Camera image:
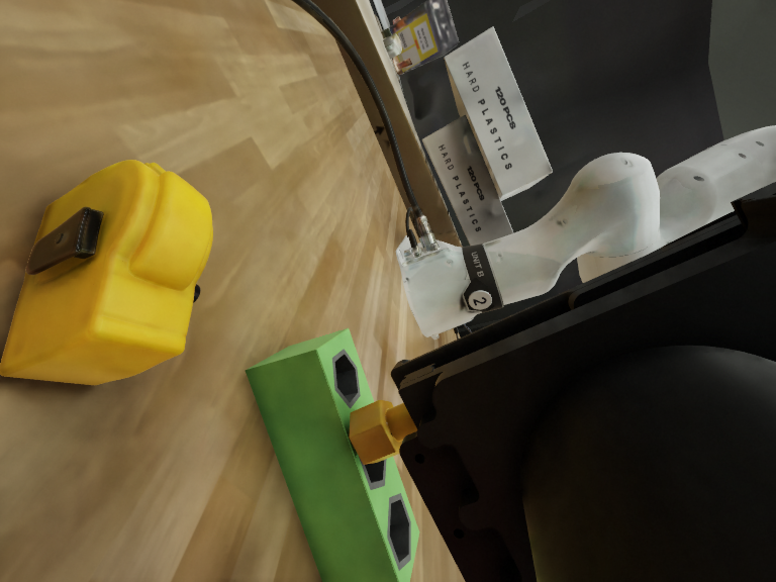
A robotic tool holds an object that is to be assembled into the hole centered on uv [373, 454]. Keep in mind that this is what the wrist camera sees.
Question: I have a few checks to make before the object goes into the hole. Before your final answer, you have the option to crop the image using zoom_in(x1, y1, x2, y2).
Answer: zoom_in(250, 330, 430, 510)
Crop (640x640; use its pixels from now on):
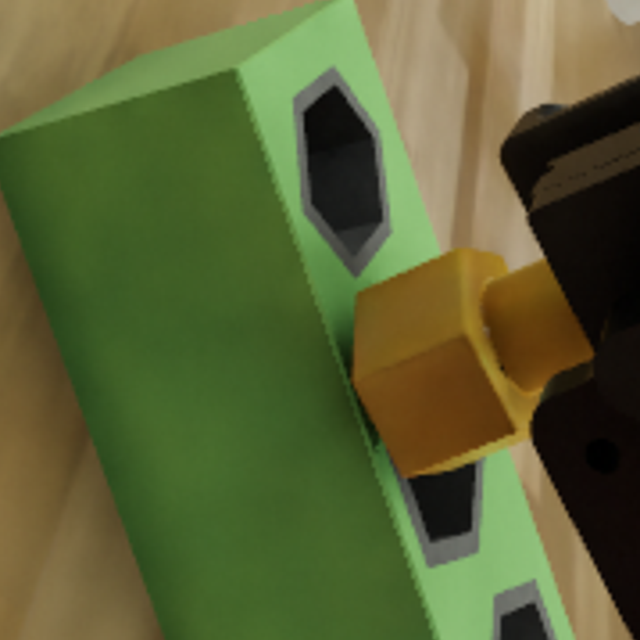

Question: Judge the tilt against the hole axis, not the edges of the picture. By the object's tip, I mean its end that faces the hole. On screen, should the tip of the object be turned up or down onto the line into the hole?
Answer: up

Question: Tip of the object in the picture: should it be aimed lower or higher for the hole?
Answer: higher

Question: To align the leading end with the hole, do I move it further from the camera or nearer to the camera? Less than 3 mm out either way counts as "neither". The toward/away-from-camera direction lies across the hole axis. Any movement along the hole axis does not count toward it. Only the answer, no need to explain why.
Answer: Further

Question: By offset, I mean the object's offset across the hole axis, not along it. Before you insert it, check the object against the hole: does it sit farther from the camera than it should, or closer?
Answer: Closer

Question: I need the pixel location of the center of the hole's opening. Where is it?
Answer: (439, 440)

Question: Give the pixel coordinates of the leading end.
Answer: (401, 382)

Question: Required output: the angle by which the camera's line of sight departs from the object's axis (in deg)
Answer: 64°

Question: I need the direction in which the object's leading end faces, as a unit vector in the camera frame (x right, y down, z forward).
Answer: [-0.86, 0.45, 0.23]

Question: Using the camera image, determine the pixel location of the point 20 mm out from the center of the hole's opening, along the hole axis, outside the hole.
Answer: (558, 418)

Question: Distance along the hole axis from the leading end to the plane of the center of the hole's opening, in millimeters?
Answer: 4.3 mm

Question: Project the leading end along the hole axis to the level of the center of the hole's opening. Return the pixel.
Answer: (375, 387)

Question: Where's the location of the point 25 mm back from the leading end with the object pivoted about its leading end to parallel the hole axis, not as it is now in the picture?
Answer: (562, 349)

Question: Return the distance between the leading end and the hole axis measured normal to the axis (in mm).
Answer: 21.7 mm
